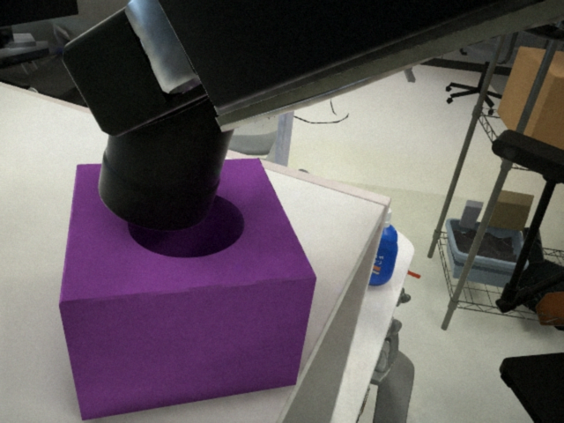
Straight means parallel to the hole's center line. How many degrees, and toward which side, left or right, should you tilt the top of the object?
13 degrees, left
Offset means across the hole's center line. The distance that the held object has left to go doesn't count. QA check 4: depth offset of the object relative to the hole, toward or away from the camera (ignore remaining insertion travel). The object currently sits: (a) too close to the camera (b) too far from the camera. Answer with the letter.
b
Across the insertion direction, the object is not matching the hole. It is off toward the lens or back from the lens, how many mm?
Back from the lens, 6.3 mm.
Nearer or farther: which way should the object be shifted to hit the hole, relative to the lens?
Nearer
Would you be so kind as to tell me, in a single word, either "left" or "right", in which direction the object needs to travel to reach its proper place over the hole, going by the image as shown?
right
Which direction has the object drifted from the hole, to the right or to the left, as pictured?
It has drifted to the left.
